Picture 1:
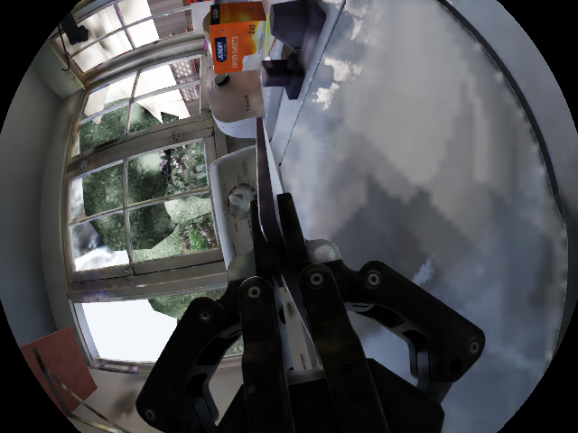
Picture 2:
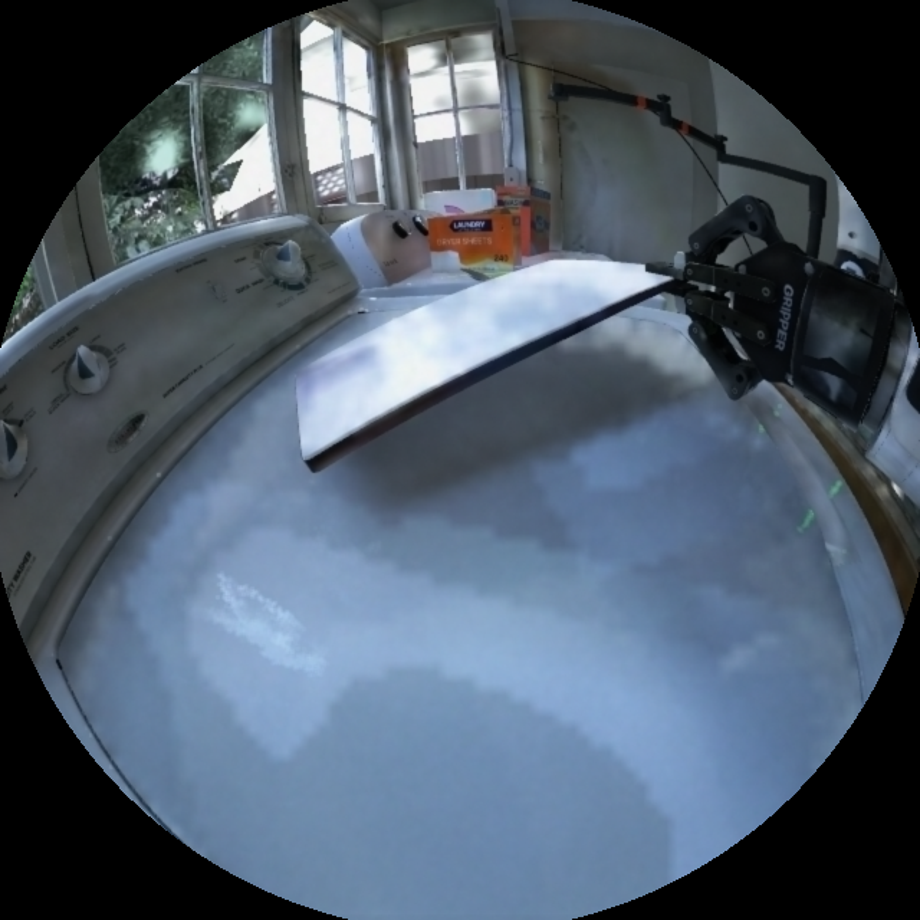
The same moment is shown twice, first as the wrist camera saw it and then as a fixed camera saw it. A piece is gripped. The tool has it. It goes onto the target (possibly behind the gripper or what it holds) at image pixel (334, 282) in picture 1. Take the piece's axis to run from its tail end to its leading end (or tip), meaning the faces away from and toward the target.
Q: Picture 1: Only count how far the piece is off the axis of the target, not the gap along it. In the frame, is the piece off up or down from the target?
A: up

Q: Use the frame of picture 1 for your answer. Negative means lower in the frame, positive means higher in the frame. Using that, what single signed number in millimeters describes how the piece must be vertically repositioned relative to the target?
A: -33.1 mm

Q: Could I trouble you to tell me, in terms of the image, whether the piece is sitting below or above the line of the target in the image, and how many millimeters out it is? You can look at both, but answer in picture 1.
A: Above, 33.1 mm

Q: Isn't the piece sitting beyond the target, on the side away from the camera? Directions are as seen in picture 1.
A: No

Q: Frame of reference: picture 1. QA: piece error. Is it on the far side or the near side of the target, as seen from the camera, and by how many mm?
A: Near side, 14.6 mm

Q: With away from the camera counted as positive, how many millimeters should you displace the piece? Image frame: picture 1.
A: 14.6 mm

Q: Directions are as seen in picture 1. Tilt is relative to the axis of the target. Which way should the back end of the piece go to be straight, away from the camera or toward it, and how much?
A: Toward the camera, 13 degrees.
